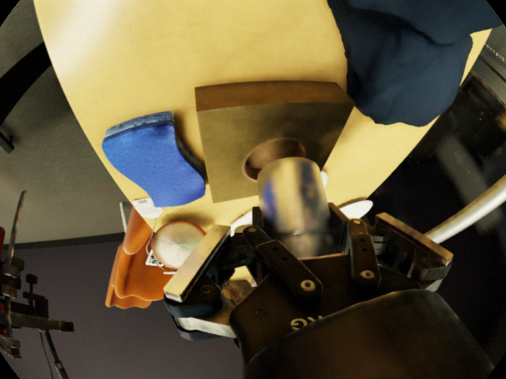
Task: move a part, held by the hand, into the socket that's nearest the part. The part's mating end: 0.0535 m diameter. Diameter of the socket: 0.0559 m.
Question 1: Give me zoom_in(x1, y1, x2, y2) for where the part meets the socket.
zoom_in(190, 110, 380, 300)
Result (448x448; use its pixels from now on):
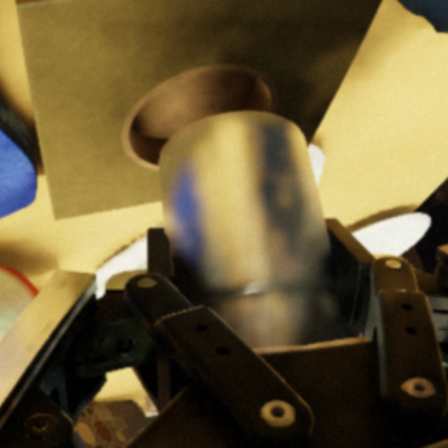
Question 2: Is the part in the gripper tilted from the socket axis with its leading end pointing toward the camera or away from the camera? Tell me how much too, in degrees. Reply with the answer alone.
Toward, 5°
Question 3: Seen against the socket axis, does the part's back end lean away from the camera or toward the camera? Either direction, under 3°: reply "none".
Away
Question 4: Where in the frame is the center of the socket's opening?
(201, 123)
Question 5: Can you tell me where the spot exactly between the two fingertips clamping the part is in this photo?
(243, 245)
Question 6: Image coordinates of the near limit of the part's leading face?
(217, 111)
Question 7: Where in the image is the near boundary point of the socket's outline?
(181, 79)
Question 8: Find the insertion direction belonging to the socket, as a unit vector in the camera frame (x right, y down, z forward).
[-0.24, -0.83, 0.50]
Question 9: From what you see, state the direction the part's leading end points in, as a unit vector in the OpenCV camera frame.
[-0.08, -0.92, 0.38]
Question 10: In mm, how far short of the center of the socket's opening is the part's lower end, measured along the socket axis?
12 mm
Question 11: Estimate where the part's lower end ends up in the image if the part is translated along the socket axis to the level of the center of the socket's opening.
(219, 117)
